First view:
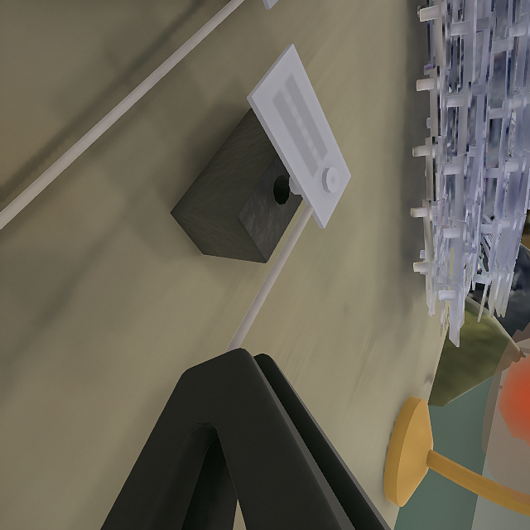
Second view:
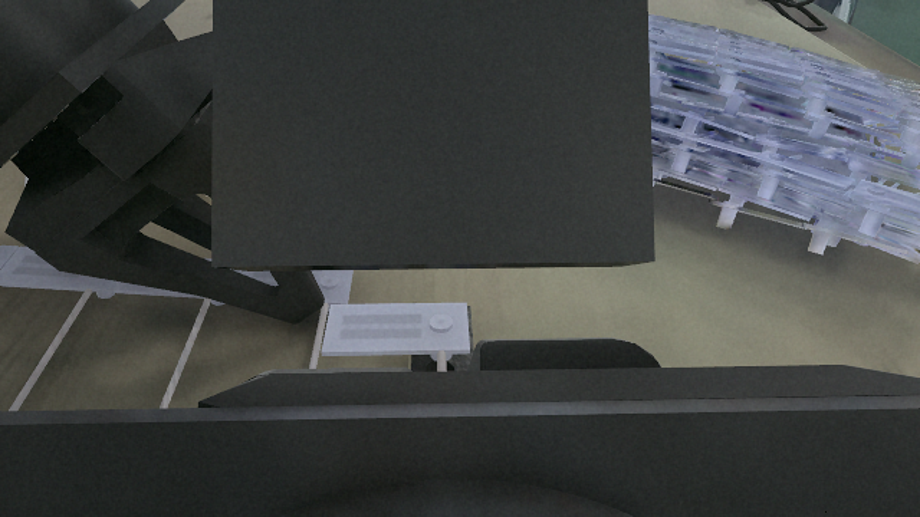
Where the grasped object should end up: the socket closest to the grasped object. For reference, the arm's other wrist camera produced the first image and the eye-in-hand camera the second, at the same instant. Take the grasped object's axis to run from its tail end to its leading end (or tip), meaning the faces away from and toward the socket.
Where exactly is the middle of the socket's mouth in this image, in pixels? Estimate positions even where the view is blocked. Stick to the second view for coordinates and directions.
[440, 369]
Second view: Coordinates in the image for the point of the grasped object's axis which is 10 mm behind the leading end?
[441, 326]
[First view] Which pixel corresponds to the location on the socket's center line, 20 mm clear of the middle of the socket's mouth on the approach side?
[348, 190]
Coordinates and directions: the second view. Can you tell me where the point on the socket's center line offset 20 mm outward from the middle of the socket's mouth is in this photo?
[446, 313]
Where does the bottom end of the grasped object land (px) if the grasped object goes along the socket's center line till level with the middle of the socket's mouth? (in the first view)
[286, 183]
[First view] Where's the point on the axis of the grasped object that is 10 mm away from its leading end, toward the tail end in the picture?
[326, 180]
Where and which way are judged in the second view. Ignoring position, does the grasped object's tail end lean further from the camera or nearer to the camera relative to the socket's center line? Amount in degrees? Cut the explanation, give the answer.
0 degrees
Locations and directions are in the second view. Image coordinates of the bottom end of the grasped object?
[441, 354]
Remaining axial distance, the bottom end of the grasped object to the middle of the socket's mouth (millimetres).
3.1 mm
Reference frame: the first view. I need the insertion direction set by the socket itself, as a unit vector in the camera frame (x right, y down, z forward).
[-0.80, -0.12, 0.59]
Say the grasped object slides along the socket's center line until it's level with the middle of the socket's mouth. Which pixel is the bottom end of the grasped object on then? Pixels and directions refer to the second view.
[440, 363]
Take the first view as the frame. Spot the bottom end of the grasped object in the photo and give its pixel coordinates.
[295, 183]
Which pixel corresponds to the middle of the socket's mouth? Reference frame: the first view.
[281, 190]
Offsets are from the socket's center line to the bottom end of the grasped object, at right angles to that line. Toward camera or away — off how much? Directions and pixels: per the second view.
2.8 mm away from the camera.
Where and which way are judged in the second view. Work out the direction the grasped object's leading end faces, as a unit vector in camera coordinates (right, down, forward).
[-0.01, 0.83, 0.56]
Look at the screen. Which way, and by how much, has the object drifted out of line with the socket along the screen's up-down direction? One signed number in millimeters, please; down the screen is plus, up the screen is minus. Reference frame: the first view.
-1.8 mm
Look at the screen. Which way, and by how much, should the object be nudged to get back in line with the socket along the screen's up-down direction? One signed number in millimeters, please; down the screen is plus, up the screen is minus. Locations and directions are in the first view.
+1.8 mm
